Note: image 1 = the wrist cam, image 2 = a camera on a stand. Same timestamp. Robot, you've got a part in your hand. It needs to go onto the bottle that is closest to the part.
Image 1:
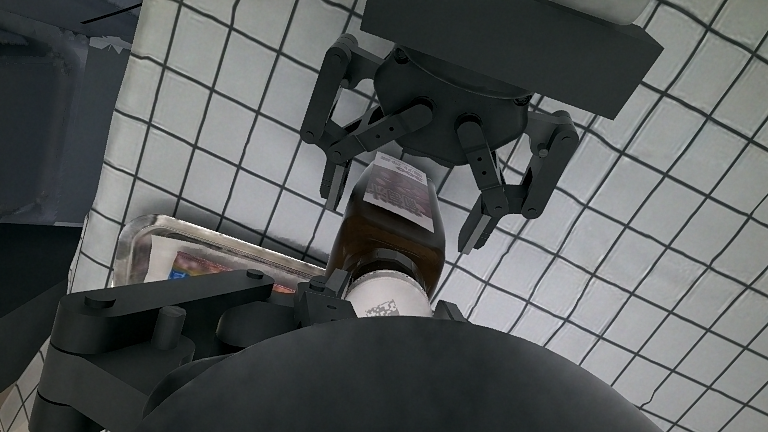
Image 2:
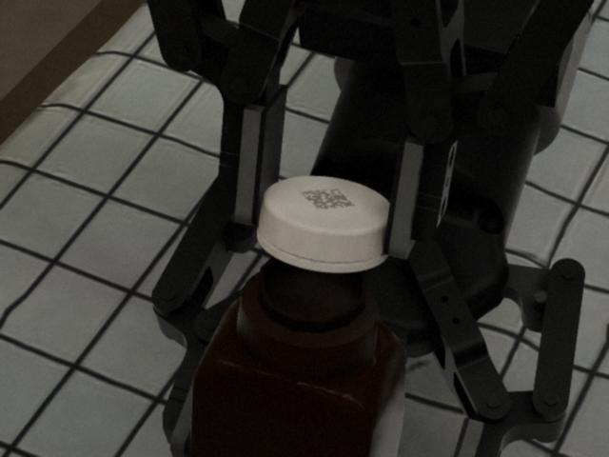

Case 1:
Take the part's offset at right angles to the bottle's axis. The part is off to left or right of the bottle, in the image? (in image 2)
Right
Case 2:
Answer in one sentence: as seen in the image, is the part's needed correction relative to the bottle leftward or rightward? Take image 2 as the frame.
Its needed correction is leftward.
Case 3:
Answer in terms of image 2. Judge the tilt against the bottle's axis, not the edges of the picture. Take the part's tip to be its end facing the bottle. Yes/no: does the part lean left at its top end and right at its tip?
no
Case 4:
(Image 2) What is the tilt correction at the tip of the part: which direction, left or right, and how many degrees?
Right, 3.6°
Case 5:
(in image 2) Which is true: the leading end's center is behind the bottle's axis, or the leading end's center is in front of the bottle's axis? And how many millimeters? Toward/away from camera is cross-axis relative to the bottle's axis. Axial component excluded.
In front, 1.9 mm
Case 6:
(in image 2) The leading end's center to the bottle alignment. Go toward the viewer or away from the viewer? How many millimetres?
Away, 1.9 mm
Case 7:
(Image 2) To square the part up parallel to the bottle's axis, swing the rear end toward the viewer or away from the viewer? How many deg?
Toward, 17.1°
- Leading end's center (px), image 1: (385, 315)
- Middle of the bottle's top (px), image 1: (383, 289)
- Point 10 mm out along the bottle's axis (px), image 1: (381, 300)
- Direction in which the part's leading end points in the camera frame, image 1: [-0.01, -0.04, 1.00]
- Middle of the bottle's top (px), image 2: (312, 282)
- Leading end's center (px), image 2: (323, 242)
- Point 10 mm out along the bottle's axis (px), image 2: (314, 258)
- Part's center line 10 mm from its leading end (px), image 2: (327, 211)
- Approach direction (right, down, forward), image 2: [-0.04, 0.73, 0.68]
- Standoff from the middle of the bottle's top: 18.3 mm
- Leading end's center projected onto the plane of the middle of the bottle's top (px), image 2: (320, 287)
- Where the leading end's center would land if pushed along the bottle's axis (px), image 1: (387, 293)
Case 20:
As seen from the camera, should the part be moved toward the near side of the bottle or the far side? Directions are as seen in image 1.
near
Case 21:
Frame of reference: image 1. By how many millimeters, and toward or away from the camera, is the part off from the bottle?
1.7 mm away from the camera.
